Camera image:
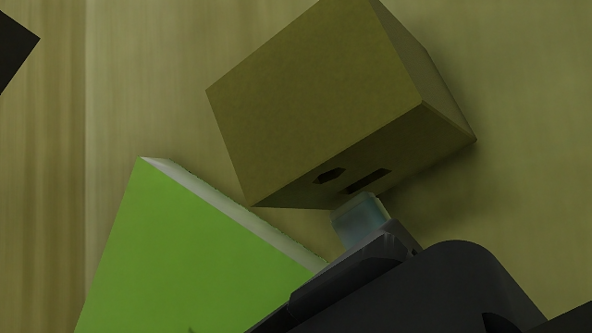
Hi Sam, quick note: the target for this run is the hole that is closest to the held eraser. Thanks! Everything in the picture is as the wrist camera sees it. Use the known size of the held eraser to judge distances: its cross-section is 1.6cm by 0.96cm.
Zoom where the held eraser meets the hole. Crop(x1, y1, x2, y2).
crop(300, 120, 460, 280)
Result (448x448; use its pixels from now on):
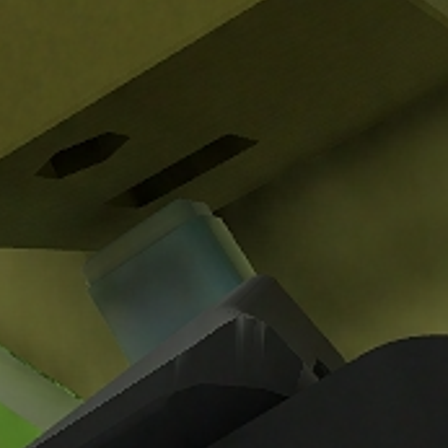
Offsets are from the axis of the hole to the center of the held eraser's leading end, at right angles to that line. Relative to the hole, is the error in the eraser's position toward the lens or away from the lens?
Away from the lens
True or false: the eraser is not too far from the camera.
False
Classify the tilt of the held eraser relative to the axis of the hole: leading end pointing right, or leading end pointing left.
Left
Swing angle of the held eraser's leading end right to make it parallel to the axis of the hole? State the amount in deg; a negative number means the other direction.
7
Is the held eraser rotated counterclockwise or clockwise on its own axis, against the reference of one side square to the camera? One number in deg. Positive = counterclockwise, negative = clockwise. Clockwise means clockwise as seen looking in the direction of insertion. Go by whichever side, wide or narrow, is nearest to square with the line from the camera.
14
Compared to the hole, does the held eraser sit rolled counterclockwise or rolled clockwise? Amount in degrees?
Clockwise, 6 degrees
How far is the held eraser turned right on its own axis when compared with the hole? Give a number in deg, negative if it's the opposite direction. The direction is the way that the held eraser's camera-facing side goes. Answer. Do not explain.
6
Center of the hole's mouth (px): [181, 173]
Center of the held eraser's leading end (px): [140, 231]
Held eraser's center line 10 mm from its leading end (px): [186, 306]
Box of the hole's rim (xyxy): [100, 133, 261, 208]
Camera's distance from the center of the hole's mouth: 15.3 cm
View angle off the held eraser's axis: 78 degrees
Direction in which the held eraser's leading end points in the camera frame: [-0.48, -0.82, 0.32]
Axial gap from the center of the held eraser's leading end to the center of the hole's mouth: 3 mm
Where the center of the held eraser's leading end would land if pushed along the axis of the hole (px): [129, 205]
